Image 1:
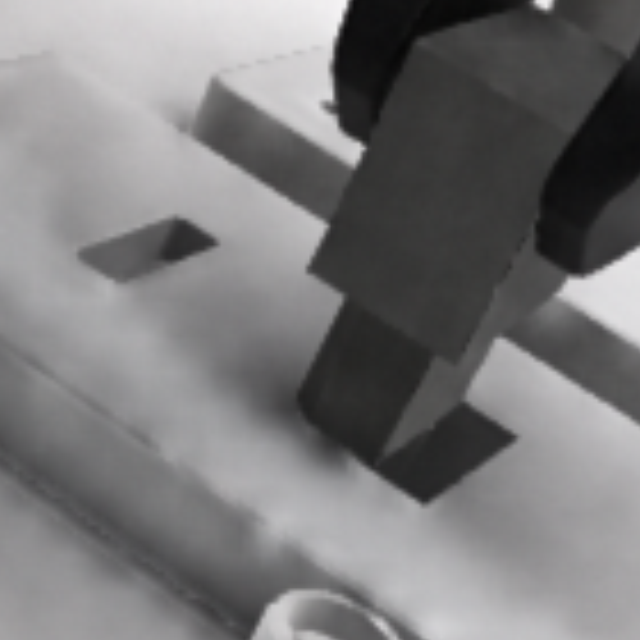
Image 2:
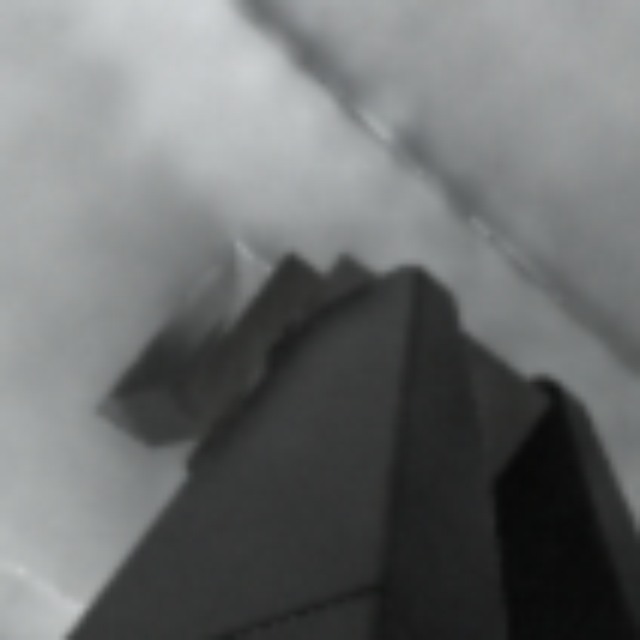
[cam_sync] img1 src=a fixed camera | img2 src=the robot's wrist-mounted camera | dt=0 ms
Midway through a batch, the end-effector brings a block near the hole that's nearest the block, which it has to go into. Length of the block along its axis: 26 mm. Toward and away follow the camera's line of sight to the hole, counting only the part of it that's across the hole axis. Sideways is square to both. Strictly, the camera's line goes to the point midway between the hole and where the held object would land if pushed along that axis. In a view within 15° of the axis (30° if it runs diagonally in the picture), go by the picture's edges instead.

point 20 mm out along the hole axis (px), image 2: [303, 456]
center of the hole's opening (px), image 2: [205, 357]
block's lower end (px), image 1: [375, 404]

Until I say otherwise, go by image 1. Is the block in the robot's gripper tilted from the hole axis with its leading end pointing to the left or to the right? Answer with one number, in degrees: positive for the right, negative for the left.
0
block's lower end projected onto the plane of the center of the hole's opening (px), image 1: [366, 421]
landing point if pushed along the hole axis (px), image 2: [257, 344]
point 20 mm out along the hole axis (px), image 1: [554, 190]
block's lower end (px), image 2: [264, 351]
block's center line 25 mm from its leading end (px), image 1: [543, 82]

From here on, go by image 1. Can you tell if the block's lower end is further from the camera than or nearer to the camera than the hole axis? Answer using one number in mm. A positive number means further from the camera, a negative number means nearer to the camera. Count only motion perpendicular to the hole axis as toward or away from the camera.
-2.7

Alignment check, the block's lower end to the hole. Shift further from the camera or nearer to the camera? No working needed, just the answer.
further

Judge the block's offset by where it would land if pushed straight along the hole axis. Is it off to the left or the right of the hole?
left

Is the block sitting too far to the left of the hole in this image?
Yes
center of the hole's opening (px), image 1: [420, 432]
